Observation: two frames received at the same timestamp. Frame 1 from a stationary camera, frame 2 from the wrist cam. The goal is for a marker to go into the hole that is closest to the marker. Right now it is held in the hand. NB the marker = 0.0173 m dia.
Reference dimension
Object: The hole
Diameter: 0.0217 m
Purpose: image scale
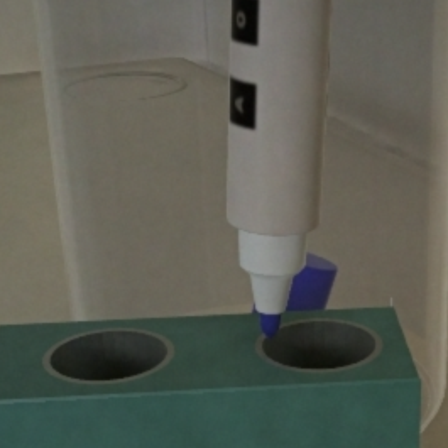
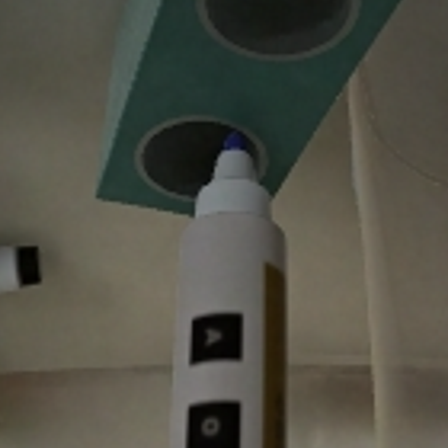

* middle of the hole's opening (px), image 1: (318, 344)
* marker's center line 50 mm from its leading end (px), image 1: (279, 74)
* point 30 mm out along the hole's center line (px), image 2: (196, 291)
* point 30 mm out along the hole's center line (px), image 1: (316, 192)
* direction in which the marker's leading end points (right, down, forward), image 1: [-0.06, 0.91, 0.42]

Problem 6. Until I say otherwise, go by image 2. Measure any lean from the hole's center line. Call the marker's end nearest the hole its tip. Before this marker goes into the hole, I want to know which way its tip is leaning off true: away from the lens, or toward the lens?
Toward the lens

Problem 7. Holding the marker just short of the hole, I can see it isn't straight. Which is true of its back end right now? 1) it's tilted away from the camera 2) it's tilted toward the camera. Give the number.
1
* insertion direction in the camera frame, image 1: [0.01, 0.90, 0.44]
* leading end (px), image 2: (235, 134)
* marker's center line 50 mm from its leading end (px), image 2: (230, 386)
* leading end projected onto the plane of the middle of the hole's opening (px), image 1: (269, 339)

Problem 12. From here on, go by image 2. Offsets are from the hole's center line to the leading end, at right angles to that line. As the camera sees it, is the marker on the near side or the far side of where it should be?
the near side
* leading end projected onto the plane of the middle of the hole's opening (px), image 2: (235, 133)
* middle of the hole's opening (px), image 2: (201, 161)

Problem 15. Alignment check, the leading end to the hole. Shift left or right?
left

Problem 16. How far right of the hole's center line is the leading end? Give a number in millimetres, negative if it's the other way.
6
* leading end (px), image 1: (269, 337)
